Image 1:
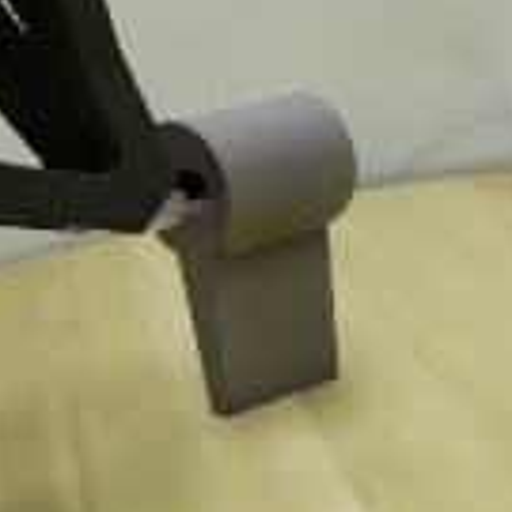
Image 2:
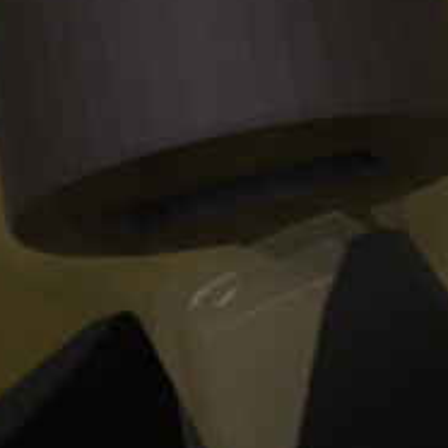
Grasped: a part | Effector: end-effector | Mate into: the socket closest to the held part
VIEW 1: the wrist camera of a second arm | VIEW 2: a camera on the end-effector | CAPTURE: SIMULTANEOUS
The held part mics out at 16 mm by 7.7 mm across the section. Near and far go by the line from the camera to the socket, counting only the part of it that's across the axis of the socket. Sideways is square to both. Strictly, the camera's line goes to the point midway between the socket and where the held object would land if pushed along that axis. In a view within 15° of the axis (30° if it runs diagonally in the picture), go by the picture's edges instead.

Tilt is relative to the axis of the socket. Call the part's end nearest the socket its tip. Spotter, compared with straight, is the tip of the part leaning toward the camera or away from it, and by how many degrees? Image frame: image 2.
Away from the camera, 16°
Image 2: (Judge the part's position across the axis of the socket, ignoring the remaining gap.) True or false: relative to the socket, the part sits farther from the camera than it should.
True
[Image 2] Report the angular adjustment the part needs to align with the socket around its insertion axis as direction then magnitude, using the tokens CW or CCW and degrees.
CW 15
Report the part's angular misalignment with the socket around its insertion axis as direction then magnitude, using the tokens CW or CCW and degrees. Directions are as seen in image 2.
CCW 15
